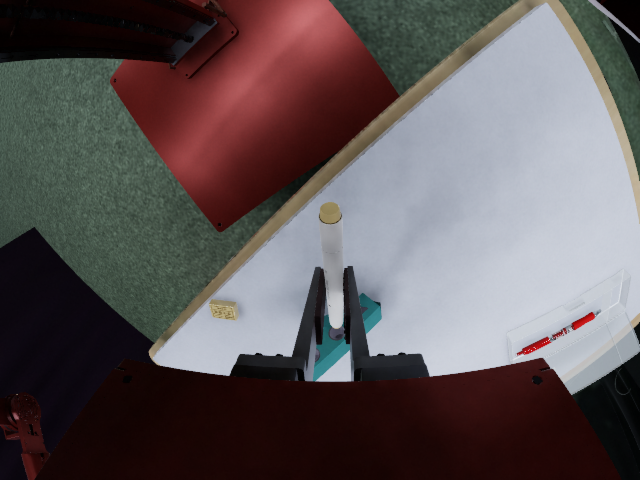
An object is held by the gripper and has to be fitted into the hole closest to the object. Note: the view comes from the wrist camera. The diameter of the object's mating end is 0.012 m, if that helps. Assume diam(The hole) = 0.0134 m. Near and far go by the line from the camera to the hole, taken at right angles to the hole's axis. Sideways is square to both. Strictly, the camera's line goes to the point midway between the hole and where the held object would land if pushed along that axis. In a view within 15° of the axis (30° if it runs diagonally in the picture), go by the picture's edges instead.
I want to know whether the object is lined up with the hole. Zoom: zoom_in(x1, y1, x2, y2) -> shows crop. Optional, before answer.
zoom_in(270, 270, 370, 370)
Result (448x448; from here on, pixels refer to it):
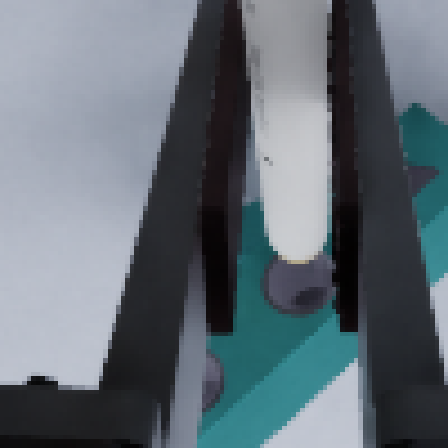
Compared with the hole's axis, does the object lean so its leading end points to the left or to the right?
left
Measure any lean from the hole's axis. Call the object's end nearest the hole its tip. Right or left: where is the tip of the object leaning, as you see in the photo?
left
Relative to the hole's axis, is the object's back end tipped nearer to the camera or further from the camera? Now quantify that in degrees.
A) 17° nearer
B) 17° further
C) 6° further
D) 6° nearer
D
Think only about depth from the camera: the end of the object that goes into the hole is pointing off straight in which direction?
Away from the camera
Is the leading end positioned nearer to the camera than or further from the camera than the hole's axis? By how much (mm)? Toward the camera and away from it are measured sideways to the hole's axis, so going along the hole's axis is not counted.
2.4 mm further
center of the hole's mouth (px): [299, 280]
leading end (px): [298, 242]
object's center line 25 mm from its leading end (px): [295, 191]
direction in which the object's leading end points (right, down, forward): [0.07, 0.62, 0.79]
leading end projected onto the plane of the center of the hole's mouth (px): [308, 264]
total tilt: 10°
